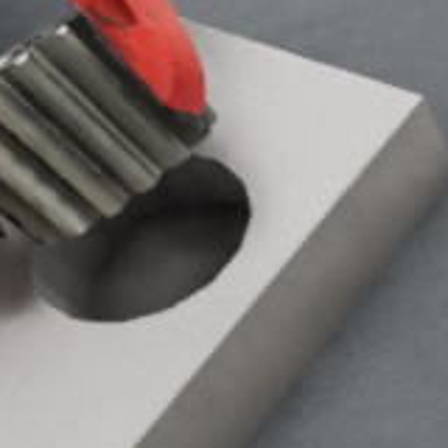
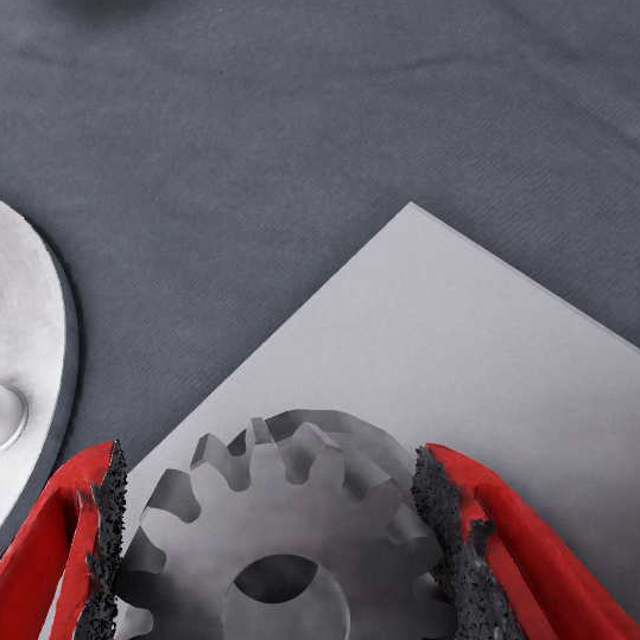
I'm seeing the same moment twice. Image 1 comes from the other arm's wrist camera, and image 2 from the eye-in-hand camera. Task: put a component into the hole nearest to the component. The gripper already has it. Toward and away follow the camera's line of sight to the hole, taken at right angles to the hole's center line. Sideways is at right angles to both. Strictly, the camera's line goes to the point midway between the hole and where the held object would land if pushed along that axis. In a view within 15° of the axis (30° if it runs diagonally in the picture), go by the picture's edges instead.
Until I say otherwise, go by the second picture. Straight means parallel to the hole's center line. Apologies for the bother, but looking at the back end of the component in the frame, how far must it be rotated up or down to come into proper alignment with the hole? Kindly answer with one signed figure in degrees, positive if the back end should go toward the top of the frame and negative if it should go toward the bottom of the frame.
+23°
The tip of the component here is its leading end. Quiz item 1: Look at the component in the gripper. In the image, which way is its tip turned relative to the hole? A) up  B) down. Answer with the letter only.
A
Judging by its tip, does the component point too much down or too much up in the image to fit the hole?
up
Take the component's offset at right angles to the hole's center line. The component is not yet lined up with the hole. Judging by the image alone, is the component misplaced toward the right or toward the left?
Toward the left
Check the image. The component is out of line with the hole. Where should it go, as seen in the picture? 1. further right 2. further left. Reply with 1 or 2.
1
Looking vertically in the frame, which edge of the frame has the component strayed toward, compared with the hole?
The bottom edge
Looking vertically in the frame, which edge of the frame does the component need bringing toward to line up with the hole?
The top edge
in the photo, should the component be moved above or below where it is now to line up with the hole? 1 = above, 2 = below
1
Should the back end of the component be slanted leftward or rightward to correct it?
It should be slanted leftward.
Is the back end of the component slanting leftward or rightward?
It slants rightward.
